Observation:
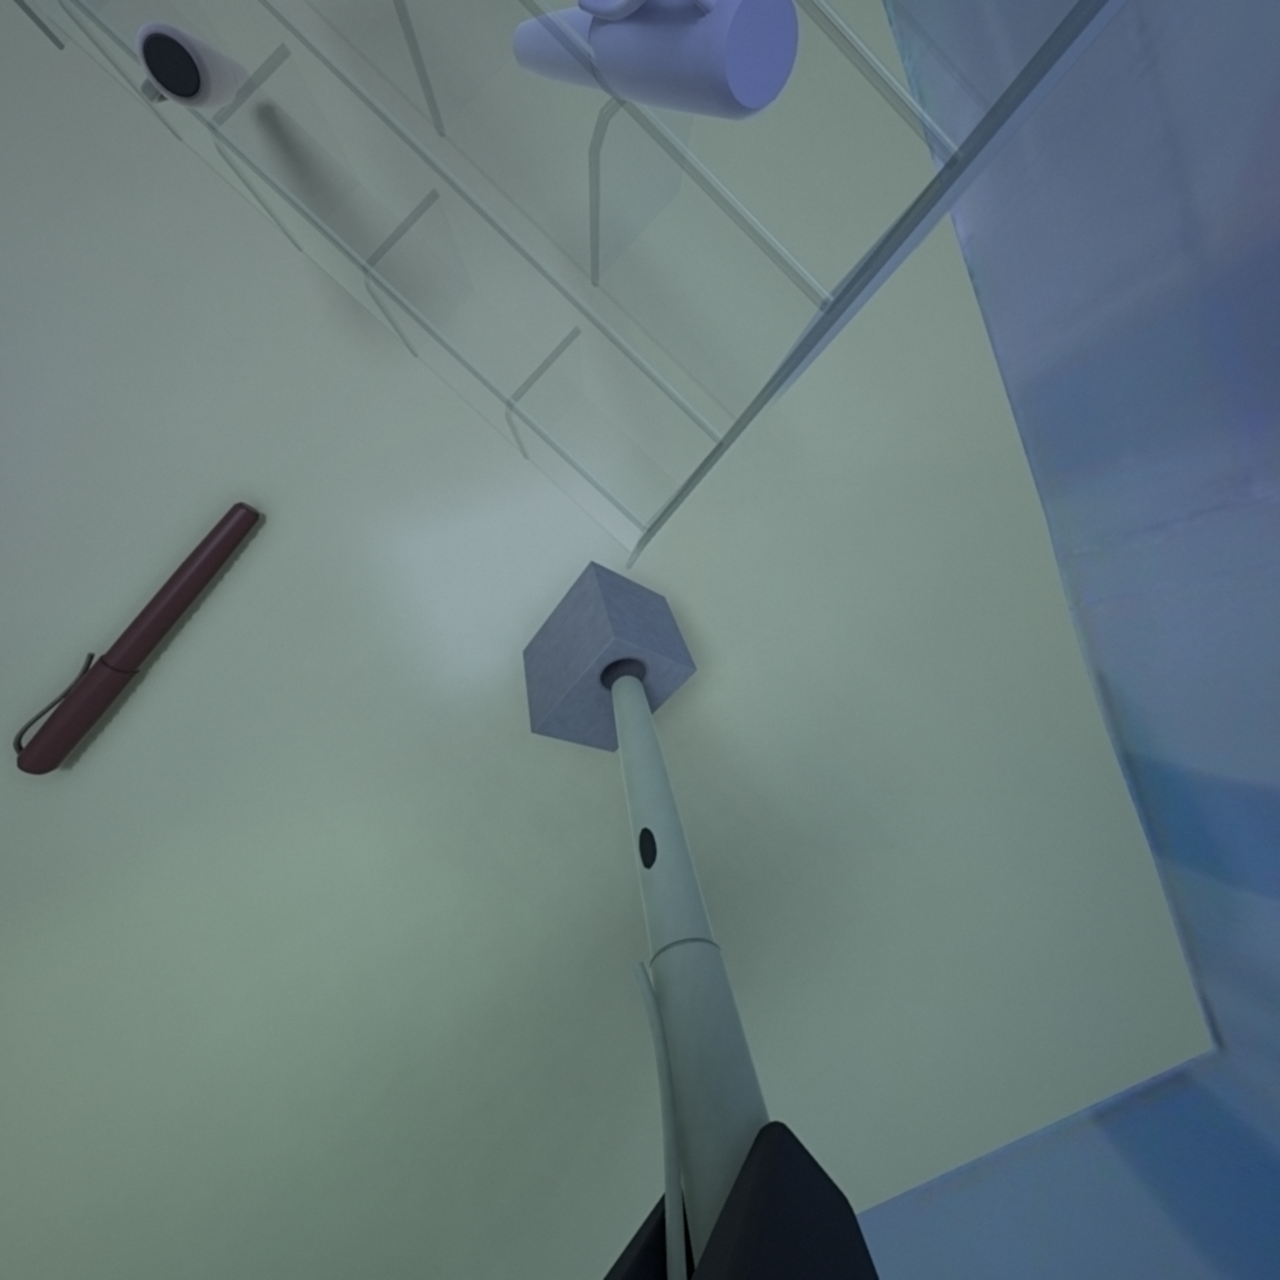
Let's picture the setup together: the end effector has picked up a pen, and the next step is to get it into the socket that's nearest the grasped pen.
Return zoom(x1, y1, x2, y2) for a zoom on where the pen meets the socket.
zoom(550, 590, 710, 750)
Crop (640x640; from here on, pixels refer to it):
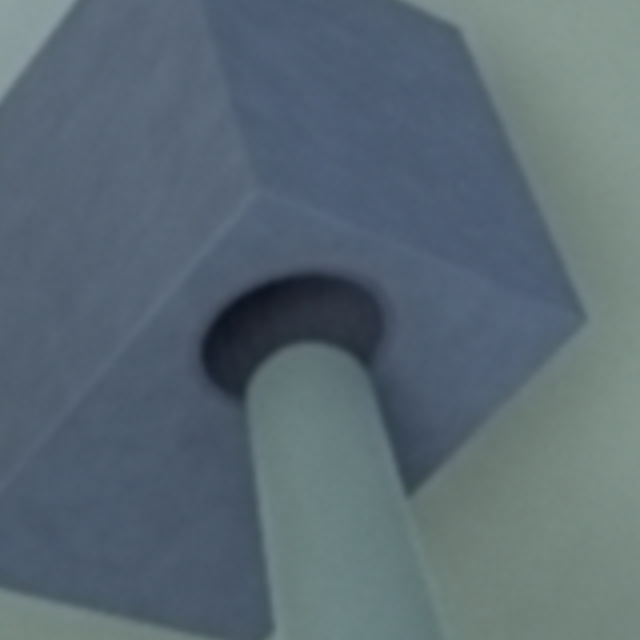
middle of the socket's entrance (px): [293, 340]
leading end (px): [305, 381]
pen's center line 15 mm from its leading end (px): [330, 499]
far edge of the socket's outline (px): [310, 399]
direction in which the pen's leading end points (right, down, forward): [-0.15, -0.51, 0.85]
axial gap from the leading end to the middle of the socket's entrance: 2.7 mm
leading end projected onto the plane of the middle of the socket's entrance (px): [298, 356]
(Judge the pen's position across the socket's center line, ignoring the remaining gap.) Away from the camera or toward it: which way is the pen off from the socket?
away
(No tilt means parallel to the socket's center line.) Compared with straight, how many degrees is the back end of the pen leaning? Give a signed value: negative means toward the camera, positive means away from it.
-13°
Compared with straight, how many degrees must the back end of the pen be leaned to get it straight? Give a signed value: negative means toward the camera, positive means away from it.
+13°
